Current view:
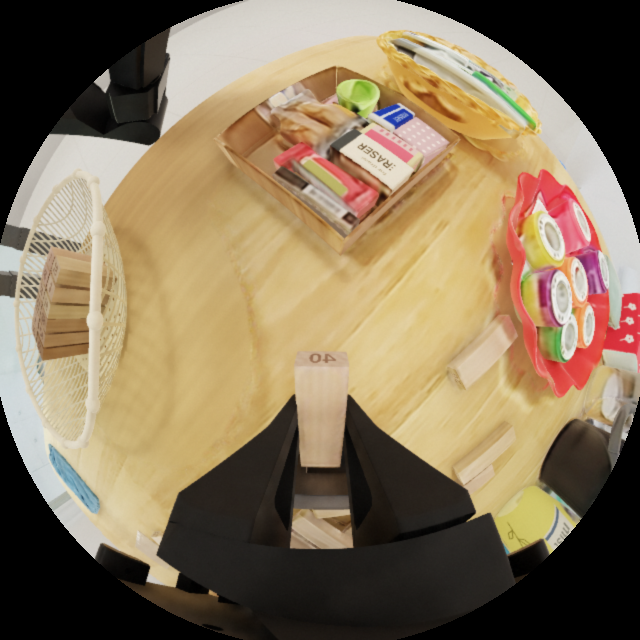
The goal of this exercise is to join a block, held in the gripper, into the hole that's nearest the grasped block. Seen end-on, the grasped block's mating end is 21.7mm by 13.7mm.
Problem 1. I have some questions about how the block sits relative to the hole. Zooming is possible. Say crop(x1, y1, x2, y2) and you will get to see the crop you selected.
crop(230, 320, 420, 510)
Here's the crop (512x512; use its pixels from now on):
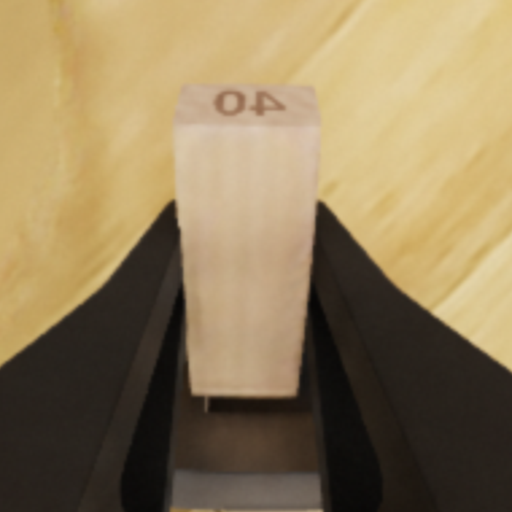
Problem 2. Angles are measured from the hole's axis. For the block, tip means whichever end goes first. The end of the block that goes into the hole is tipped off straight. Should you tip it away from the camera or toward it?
away
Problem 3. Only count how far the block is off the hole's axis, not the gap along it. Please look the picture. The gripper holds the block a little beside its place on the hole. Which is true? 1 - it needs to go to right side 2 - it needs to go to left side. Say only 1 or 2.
1
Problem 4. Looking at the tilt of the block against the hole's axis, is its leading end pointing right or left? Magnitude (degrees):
0 degrees
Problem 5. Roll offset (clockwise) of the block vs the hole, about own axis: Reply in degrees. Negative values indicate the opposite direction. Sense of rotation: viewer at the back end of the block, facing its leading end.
0
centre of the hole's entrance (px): (267, 378)
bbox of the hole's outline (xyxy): [203, 344, 330, 412]
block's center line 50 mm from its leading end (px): (246, 189)
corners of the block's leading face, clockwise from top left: (196, 348), (294, 350), (296, 398), (191, 396)
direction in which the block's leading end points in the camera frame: [-0.01, 0.95, 0.31]
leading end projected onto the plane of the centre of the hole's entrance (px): (244, 381)
